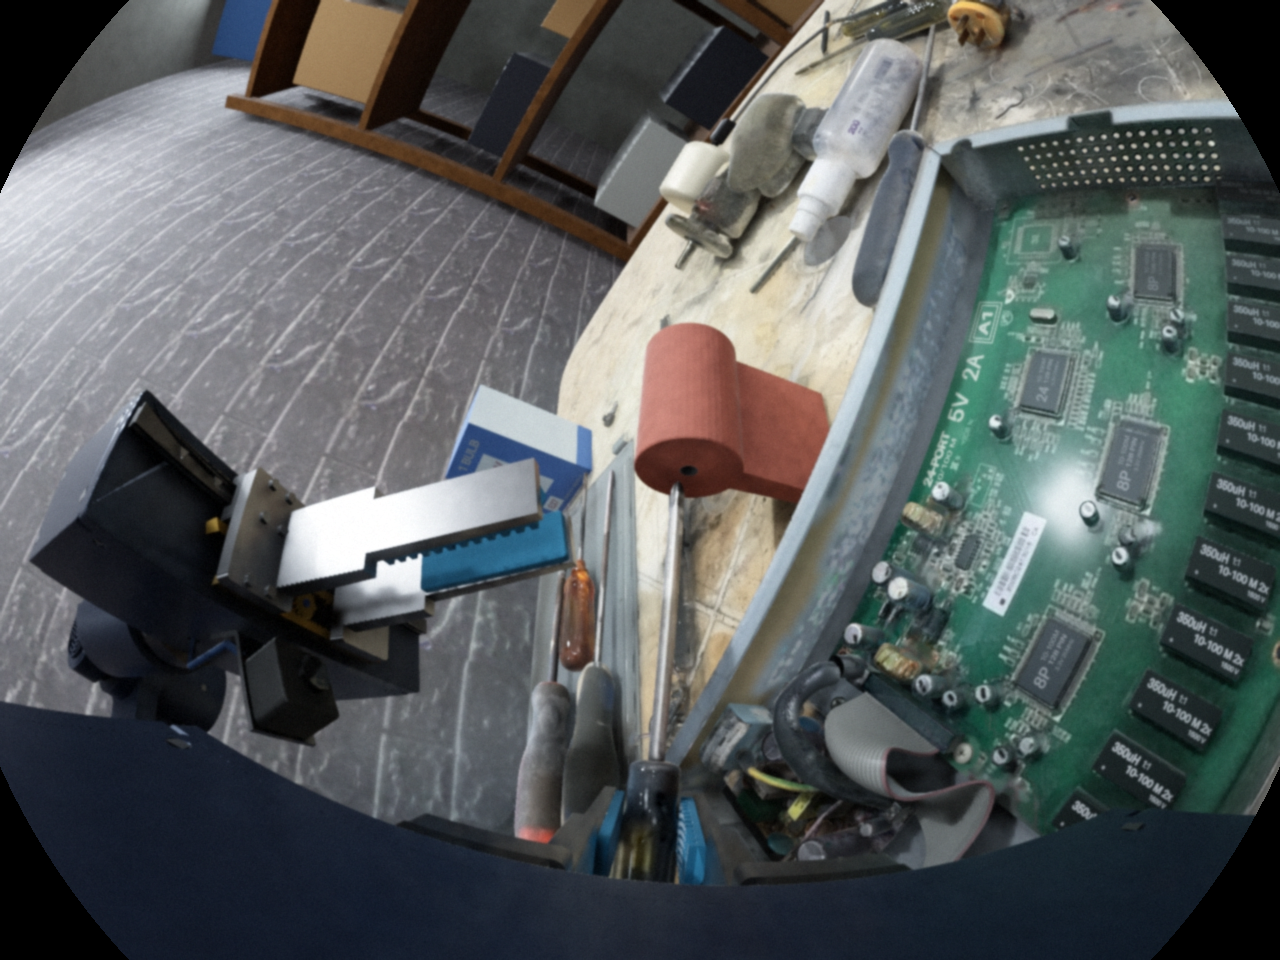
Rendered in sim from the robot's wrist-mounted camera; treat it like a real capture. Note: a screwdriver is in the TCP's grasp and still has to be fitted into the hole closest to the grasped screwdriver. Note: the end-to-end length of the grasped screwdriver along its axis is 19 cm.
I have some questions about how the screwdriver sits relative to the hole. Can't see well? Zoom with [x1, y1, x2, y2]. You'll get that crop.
[630, 420, 760, 550]
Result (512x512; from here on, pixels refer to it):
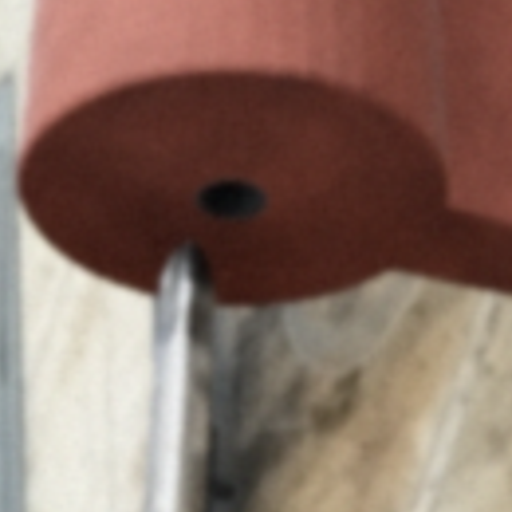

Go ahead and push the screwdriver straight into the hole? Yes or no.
No. Tilt the screwdriver's back end 4° toward the viewer, pivoting on its leading end. Shift the screwdriver 3.7 mm to the right and 3.1 mm toward the viewer. Then push it straight in.

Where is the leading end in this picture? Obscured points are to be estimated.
[190, 243]

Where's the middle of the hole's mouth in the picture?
[232, 199]

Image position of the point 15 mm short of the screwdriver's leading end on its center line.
[180, 389]

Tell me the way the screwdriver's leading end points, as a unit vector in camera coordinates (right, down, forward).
[0.09, -0.88, 0.47]

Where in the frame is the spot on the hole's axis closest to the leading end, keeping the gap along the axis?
[231, 226]

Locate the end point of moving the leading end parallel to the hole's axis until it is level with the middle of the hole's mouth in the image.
[191, 216]

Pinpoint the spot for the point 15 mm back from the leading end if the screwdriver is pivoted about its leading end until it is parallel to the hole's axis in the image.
[185, 385]
